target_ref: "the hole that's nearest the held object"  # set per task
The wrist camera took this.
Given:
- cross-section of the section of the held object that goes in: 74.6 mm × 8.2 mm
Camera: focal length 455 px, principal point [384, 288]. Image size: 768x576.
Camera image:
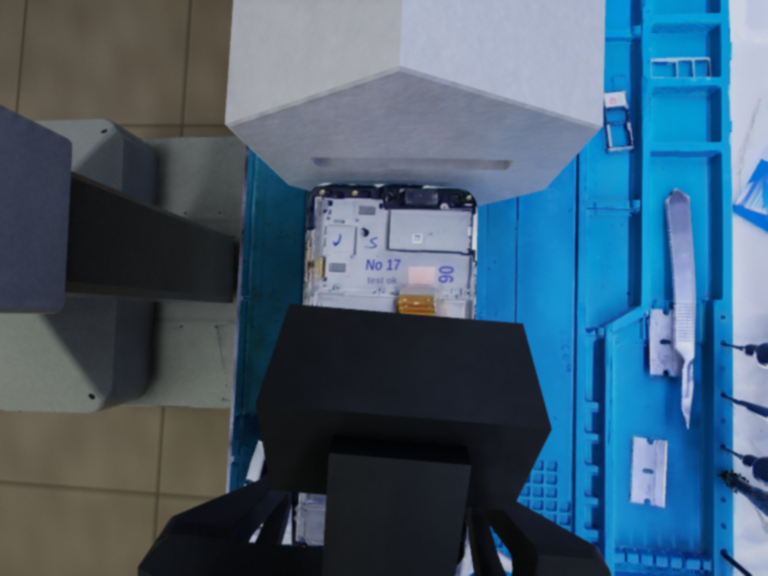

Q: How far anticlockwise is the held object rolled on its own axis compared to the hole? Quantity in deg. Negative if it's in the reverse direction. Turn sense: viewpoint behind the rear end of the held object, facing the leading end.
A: -4.6
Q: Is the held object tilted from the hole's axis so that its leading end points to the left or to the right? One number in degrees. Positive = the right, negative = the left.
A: -0.1
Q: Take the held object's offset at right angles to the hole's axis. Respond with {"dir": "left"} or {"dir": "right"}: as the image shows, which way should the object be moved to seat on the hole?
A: {"dir": "right"}
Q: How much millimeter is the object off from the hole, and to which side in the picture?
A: 6.8 mm to the left
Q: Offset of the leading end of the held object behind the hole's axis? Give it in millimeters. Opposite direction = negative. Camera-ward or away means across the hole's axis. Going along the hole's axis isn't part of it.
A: 18.4
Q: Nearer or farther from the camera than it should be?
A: farther
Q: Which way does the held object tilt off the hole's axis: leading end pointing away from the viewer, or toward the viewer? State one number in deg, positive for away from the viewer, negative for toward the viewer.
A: -0.2
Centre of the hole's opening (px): [410, 163]
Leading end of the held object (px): [393, 185]
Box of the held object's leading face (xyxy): [322, 180, 465, 190]
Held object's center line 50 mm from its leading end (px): [388, 298]
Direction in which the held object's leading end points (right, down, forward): [0.04, -1.00, 0.05]
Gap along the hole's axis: 3.9 mm
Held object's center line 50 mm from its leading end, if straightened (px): [387, 297]
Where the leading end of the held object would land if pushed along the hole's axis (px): [393, 176]
